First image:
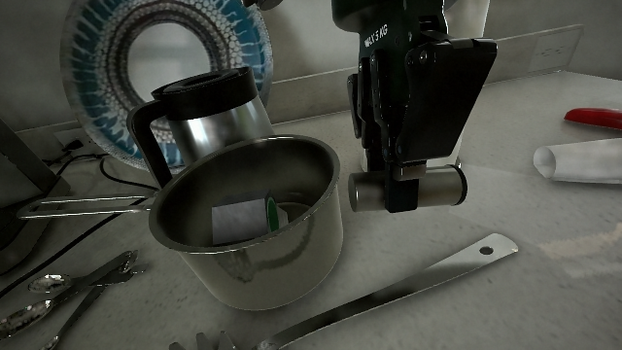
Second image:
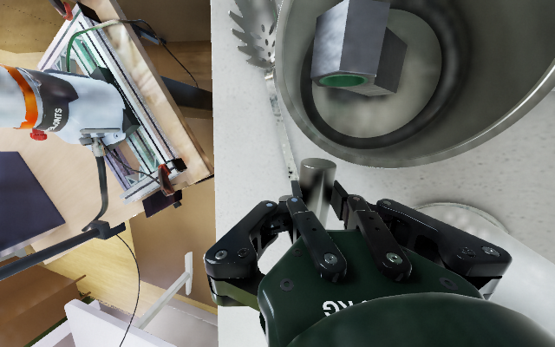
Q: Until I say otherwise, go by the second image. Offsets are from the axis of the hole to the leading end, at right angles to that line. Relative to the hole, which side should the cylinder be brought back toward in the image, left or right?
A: Right
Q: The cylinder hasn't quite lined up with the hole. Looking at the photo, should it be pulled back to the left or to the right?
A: It should be pulled back to the right.
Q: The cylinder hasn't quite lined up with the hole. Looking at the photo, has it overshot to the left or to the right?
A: It has overshot to the left.
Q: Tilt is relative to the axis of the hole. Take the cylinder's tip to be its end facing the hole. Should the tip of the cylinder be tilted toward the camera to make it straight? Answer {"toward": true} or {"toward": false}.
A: {"toward": false}
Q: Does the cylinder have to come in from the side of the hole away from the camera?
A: No
